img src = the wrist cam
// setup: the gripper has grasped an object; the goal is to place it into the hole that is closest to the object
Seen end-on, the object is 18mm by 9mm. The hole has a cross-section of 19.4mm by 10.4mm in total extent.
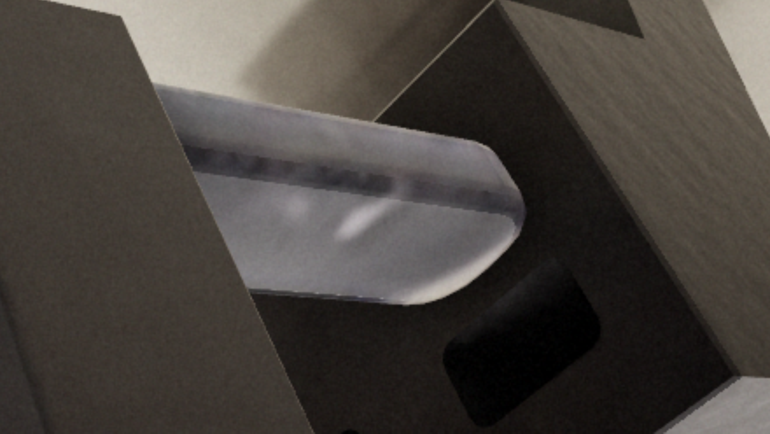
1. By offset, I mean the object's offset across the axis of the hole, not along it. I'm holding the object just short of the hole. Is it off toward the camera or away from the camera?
It's off away from the camera.
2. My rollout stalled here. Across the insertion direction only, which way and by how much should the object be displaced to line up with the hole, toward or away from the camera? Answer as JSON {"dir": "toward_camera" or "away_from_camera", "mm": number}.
{"dir": "toward_camera", "mm": 1}
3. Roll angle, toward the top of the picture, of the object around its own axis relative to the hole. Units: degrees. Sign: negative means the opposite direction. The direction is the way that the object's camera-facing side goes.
+2
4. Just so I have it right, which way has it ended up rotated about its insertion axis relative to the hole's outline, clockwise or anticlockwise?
Anticlockwise
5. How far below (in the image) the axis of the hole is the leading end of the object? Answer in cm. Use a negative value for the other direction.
-1.1
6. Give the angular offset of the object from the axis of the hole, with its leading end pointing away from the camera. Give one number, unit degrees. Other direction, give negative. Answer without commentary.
-1
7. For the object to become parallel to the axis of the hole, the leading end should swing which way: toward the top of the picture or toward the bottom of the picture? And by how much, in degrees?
0°
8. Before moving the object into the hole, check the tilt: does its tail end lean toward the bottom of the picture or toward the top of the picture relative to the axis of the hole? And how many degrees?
0°
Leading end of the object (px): [481, 229]
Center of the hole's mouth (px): [518, 344]
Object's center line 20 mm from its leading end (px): [347, 212]
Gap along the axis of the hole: 0.6 cm
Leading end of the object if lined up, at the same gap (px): [481, 341]
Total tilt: 1°
